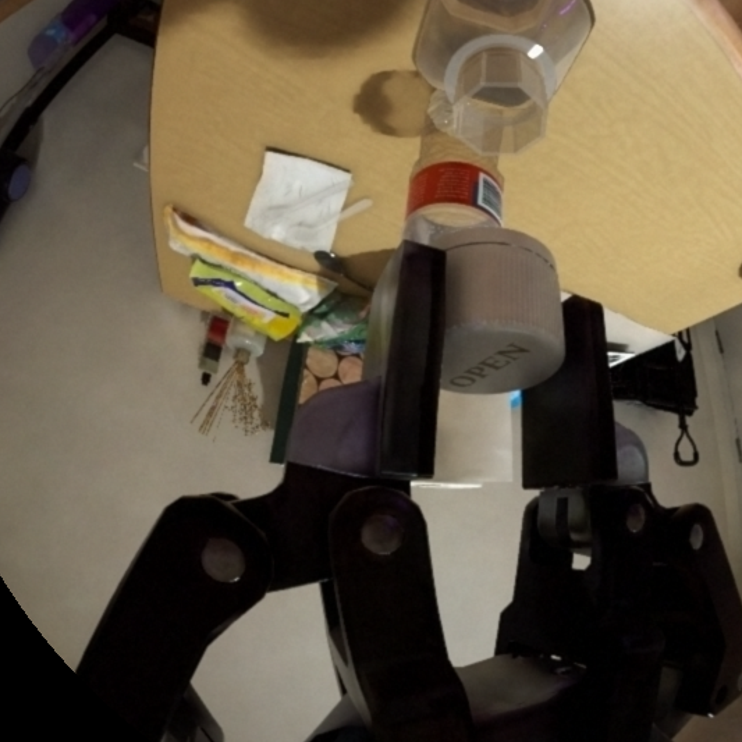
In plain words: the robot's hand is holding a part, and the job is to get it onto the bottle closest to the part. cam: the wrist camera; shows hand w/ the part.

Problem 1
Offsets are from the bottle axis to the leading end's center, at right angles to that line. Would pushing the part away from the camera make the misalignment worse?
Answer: Yes
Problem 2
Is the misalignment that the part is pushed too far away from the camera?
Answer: Yes
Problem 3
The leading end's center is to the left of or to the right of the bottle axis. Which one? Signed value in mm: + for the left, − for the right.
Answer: 3.4
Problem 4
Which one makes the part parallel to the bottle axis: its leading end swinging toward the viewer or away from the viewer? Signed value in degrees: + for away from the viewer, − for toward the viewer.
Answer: -5.7
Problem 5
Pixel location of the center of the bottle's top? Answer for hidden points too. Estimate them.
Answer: (500, 121)
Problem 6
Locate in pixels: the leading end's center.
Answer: (484, 277)
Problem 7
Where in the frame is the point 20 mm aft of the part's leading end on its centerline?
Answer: (487, 362)
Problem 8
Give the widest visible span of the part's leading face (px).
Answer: 145 px
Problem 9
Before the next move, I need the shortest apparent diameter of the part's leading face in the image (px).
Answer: 90 px
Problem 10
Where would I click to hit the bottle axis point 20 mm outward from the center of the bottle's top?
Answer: (500, 174)
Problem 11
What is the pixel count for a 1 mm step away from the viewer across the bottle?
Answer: 3.1
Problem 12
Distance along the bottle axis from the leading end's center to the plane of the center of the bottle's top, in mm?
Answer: 40.4 mm
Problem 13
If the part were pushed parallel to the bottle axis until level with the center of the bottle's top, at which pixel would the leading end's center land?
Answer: (487, 152)
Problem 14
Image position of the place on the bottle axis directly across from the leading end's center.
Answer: (501, 247)
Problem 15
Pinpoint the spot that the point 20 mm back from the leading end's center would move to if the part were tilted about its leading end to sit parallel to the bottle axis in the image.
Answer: (482, 366)
